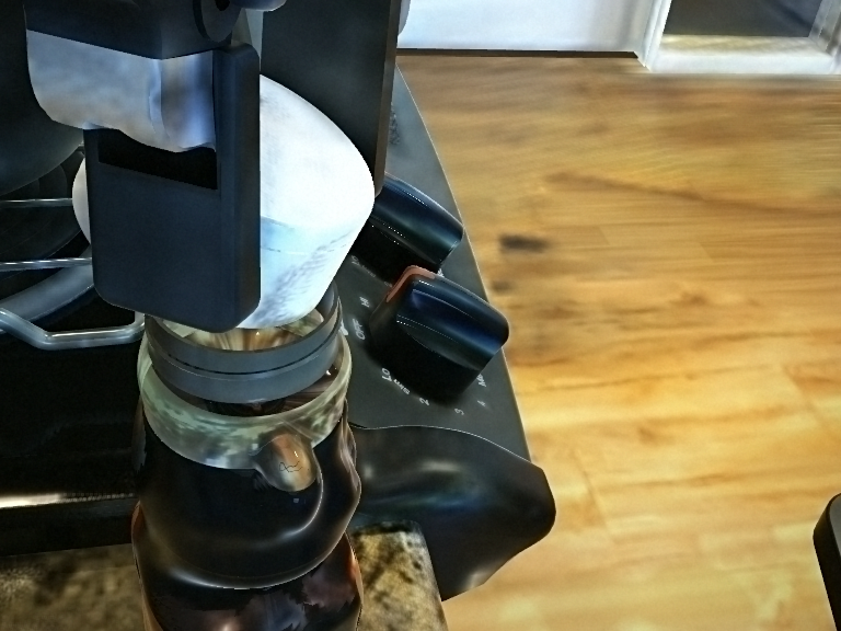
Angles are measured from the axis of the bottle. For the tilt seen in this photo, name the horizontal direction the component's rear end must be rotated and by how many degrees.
Left, 24°
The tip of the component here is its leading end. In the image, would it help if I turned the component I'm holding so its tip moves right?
Yes
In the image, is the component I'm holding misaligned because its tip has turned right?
No
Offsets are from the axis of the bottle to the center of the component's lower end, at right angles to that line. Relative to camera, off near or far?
Near
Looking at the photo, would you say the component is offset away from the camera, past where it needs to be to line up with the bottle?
No
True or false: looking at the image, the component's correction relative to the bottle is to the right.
True
